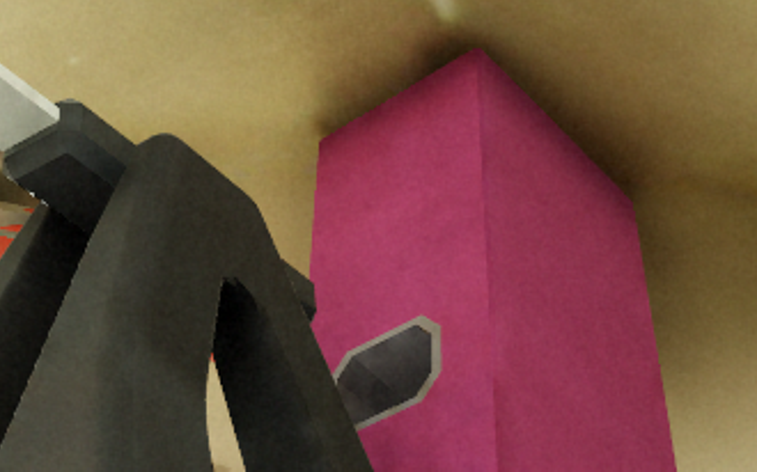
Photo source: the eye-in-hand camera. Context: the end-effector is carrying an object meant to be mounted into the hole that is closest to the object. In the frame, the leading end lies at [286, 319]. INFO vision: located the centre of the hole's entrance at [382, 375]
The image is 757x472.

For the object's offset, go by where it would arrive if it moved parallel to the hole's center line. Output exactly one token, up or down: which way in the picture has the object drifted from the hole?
down
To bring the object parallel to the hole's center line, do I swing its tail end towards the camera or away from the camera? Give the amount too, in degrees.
13° away
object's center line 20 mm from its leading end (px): [160, 226]
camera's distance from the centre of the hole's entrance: 16.5 cm
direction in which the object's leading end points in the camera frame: [0.65, 0.54, 0.54]
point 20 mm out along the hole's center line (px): [253, 264]
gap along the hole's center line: 13.3 mm
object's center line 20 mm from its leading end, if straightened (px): [148, 202]
